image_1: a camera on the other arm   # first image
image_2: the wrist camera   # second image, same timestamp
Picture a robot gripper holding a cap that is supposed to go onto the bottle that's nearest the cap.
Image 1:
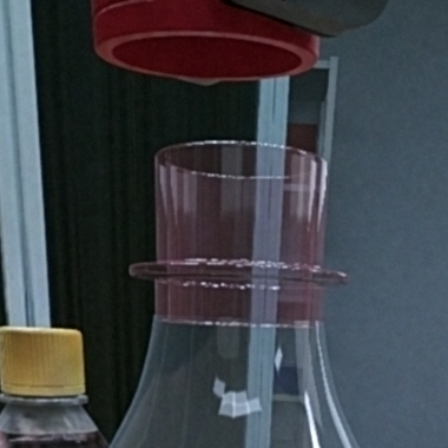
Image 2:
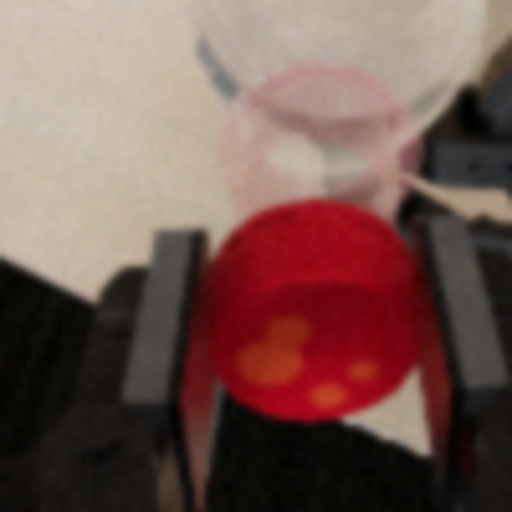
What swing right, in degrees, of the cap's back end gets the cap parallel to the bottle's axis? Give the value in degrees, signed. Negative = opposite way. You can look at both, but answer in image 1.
1.7

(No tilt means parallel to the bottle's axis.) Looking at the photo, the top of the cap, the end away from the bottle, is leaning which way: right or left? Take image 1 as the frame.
left
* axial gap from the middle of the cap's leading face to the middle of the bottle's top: 10.8 mm
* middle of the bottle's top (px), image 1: x=242, y=160
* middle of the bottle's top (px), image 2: x=314, y=204
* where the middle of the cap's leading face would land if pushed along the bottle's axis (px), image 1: x=206, y=154
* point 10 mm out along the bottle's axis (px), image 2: x=311, y=243
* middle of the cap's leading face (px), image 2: x=312, y=278
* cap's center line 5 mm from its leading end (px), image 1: x=207, y=10

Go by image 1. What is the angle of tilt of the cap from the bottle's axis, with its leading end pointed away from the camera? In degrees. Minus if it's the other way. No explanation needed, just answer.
6.0
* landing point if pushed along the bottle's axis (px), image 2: x=315, y=234
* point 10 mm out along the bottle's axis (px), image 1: x=245, y=75
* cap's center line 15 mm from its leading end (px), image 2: x=316, y=353

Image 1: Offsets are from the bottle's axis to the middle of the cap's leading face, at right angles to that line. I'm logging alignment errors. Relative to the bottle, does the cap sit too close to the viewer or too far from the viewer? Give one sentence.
It sits too close to the viewer.

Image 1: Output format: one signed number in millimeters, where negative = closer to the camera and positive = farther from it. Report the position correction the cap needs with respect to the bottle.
2.4
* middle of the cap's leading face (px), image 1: x=207, y=59

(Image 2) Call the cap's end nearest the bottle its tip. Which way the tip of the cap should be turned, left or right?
It should be turned to the right.

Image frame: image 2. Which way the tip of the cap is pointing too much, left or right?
It points too much to the left.

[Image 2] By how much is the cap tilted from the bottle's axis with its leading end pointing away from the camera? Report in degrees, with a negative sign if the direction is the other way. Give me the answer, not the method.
-3.7
